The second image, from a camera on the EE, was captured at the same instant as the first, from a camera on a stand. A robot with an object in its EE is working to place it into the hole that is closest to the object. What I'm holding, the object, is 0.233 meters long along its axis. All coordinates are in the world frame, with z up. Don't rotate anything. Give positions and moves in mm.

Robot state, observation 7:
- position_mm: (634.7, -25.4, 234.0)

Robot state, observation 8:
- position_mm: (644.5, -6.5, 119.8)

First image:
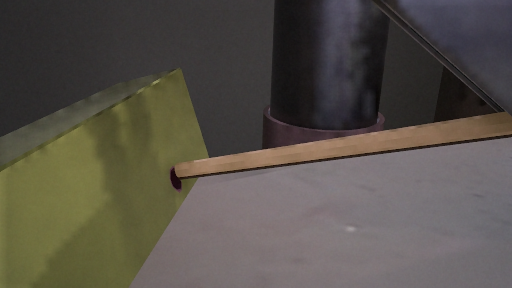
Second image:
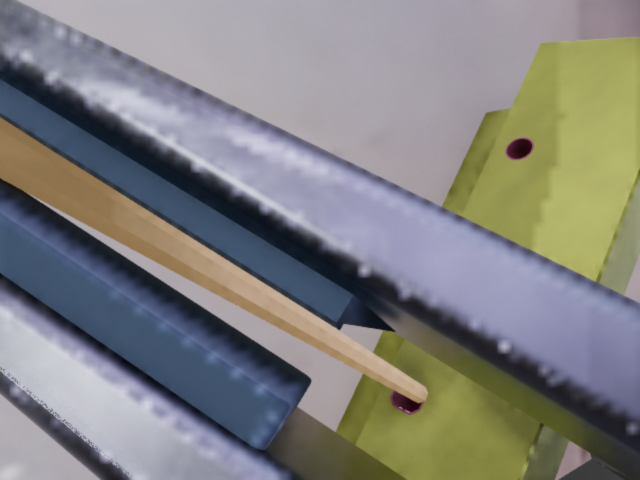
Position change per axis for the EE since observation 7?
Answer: (9.8, 18.9, -114.2)
